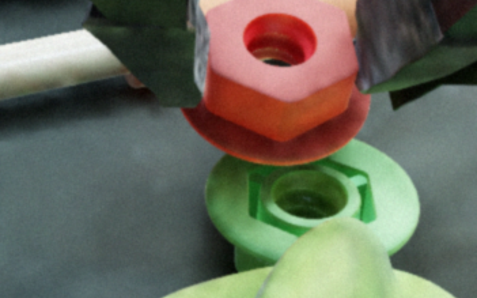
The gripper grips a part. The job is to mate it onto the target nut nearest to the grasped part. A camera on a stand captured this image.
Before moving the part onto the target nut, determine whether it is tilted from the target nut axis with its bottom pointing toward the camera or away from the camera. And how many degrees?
17° away
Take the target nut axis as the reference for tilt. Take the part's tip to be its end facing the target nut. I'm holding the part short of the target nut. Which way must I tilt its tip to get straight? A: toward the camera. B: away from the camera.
A
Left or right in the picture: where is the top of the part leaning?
Right
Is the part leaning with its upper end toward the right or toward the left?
Its upper end is leaning toward the right.
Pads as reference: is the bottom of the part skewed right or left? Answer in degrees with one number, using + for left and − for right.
0
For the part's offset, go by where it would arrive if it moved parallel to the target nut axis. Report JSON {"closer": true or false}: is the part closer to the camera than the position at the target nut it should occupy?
{"closer": false}
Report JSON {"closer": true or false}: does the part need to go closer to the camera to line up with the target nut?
{"closer": true}
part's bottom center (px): (270, 88)
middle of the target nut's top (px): (309, 188)
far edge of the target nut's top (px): (310, 127)
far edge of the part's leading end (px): (278, 21)
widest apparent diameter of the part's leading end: 196 px
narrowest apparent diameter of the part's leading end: 146 px
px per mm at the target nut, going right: 6.2
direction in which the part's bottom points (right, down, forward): [0.02, 0.64, 0.77]
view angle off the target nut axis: 50°
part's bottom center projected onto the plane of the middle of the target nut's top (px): (269, 124)
